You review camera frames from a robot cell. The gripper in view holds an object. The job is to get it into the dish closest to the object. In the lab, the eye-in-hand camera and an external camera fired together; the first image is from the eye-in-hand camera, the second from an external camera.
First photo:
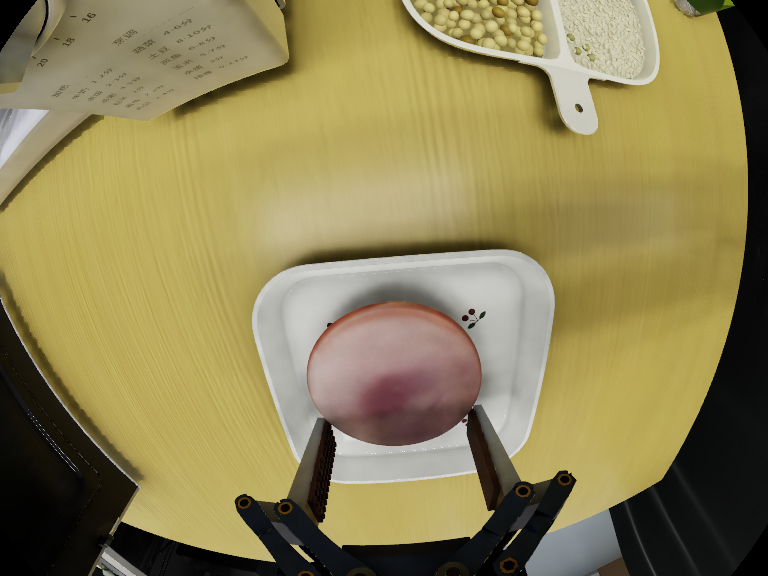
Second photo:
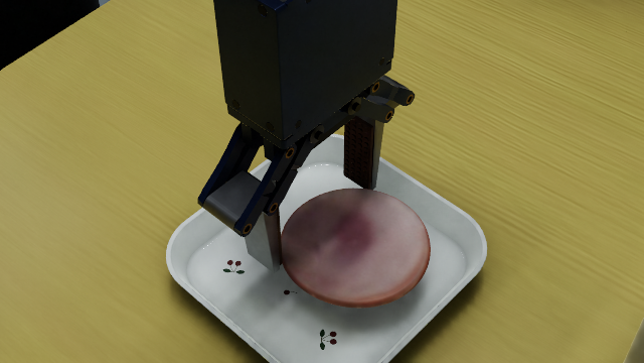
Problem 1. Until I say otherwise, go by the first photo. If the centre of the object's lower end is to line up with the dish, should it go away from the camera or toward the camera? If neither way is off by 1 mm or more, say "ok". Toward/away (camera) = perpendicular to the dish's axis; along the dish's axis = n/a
away
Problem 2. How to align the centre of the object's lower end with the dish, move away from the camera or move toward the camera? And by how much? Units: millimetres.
away, 15 mm
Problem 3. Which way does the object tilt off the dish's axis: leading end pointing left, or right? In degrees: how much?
right, 1°
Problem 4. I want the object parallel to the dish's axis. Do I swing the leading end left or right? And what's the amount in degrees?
left, 1°
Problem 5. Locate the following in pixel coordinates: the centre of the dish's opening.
(411, 398)
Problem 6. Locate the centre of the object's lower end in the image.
(395, 382)
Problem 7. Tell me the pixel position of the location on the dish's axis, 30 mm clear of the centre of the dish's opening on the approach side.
(417, 438)
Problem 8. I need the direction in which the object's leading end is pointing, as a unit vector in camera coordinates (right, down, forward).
[0.00, -0.32, 0.95]
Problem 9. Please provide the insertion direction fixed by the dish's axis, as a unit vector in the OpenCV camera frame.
[-0.01, -0.32, 0.95]
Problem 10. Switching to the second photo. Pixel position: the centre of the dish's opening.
(326, 246)
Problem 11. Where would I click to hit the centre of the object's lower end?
(354, 247)
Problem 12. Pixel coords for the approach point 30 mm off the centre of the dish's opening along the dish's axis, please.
(326, 213)
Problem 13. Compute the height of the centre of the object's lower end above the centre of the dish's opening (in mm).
5 mm
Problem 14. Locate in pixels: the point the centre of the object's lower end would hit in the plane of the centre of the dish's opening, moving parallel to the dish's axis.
(354, 252)
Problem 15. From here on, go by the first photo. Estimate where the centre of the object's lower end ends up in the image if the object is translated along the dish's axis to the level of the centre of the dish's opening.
(395, 376)
